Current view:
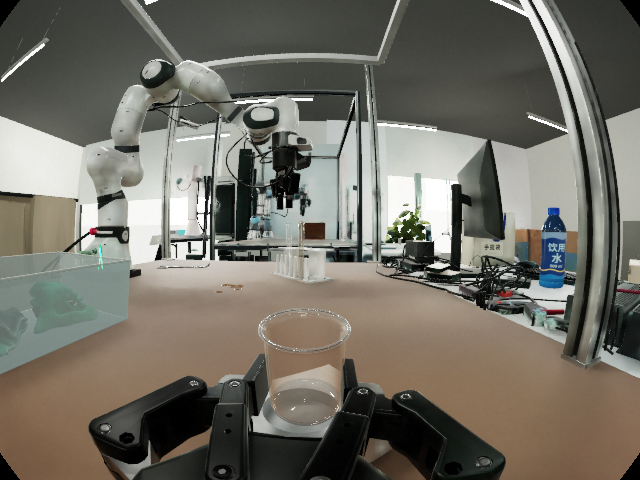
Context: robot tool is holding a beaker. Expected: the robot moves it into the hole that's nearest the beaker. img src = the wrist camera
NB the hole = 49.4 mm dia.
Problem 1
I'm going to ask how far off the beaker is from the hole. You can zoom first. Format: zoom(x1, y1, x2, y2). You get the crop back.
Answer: zoom(220, 280, 400, 460)
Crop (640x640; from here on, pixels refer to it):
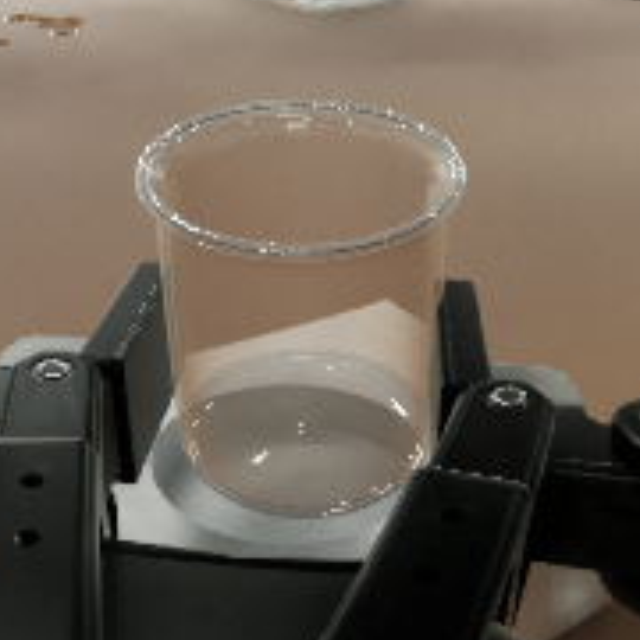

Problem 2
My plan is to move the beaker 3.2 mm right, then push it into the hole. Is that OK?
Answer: No. That move goes the wrong way. Swing the beaker's rear end 8° away from the camera, pivoting on its bottom. Move the beaker 3.2 mm left. Then slide it straight in.
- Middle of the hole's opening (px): (288, 455)
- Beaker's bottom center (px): (306, 440)
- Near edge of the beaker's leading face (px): (309, 525)
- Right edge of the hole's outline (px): (425, 451)
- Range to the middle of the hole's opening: 18.0 cm
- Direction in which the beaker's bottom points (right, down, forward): [-0.01, 0.99, 0.16]
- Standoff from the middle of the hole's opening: 3.2 mm
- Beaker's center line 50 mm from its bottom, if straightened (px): (303, 193)
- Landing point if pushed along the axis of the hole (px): (306, 454)
